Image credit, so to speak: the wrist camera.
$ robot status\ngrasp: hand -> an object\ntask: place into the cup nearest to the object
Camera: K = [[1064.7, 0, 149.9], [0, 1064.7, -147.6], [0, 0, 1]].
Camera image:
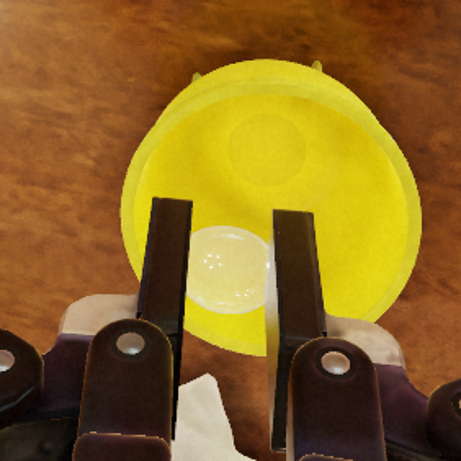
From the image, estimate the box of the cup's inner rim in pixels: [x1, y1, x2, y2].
[133, 94, 408, 346]

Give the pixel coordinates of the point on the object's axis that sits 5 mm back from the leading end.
(226, 278)

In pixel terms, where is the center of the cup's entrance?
(269, 223)

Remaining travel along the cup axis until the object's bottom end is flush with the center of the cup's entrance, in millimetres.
13.6 mm

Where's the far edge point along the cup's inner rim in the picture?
(267, 347)

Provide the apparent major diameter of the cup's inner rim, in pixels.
277 px

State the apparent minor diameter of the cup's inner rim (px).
250 px

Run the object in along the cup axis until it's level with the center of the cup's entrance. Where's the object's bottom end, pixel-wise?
(229, 220)

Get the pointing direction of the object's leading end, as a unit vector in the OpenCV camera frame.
[0.09, -0.41, 0.91]

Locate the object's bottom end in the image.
(227, 258)

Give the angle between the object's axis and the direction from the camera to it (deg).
45.3 degrees

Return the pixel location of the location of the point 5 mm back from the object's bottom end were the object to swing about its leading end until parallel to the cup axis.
(226, 273)

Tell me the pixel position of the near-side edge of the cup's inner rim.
(271, 94)

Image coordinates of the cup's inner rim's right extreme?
(409, 229)

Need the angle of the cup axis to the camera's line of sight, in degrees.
29.4 degrees

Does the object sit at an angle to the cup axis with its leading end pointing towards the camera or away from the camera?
towards

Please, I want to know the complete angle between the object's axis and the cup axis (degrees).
14.1 degrees
